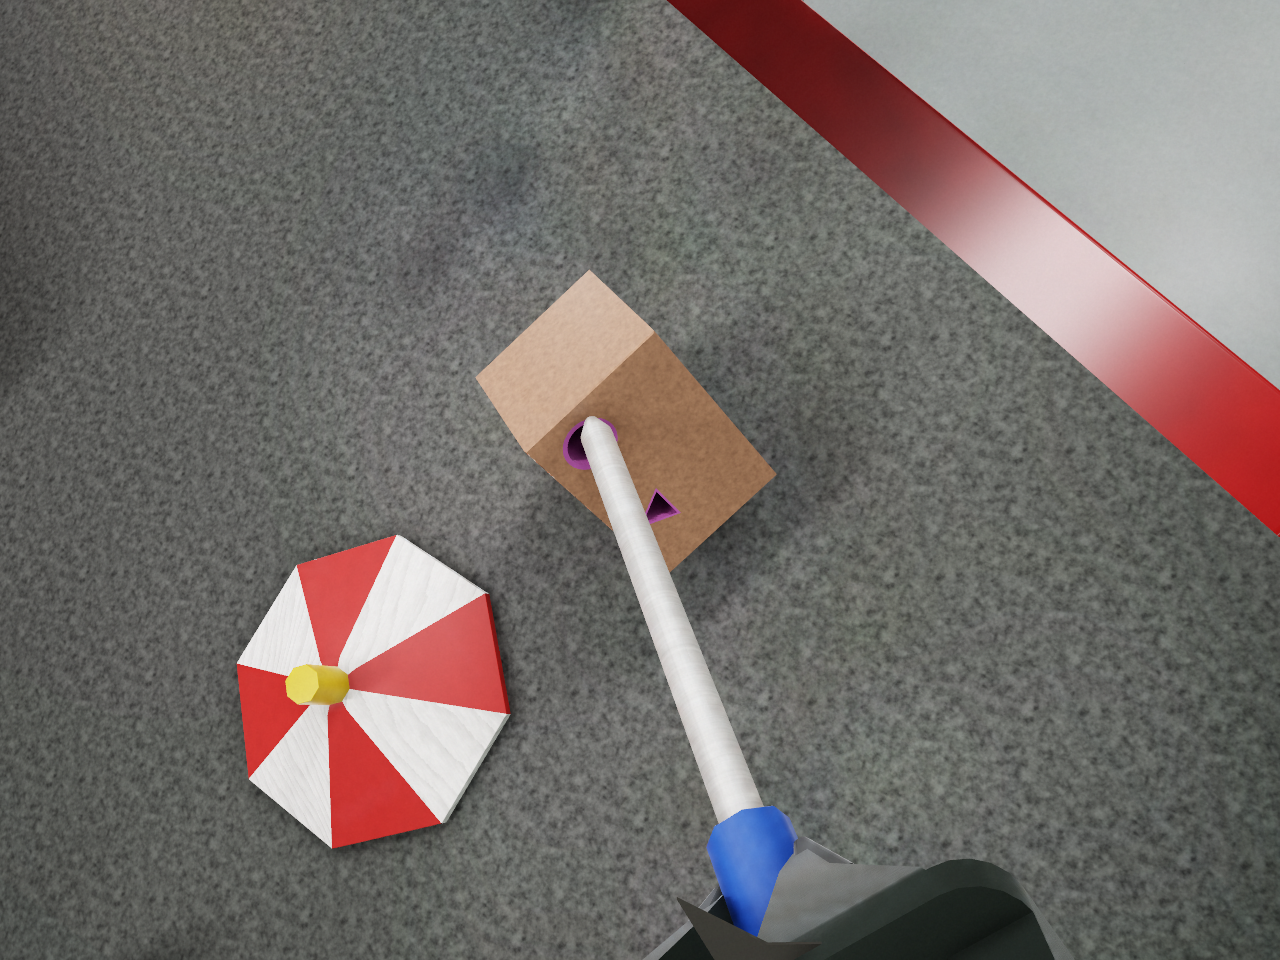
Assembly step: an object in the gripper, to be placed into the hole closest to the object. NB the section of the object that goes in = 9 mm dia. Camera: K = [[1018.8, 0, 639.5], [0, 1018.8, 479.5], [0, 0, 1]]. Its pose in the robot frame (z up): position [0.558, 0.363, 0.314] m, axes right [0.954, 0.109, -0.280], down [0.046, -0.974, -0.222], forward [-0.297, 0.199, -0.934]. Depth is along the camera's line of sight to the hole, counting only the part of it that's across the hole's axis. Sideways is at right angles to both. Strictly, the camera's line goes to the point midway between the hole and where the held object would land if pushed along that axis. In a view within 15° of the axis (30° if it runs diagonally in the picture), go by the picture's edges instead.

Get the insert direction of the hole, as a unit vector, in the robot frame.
[-0.64, 0.60, -0.49]
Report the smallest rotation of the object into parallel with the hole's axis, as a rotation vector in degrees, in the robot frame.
[-3, 4, 9]
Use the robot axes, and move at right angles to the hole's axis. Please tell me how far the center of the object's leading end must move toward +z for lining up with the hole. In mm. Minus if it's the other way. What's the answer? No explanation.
-6.3
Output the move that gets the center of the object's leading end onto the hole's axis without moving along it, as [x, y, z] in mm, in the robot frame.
[-0.8, -6.0, -6.3]
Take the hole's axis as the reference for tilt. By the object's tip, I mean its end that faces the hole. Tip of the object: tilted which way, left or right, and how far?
11° to the right
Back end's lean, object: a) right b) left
b
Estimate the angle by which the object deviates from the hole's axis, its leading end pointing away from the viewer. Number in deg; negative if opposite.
-1
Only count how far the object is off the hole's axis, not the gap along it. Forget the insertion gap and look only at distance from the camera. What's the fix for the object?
Move it away from the camera.
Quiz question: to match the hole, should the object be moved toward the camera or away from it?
Away from it
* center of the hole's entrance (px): (590, 444)
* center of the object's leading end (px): (591, 421)
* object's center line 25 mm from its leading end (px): (611, 475)
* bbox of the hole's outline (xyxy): [567, 422, 613, 465]
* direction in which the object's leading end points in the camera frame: [-0.25, -0.61, 0.75]
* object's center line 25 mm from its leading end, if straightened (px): (626, 465)
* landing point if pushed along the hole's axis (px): (588, 418)
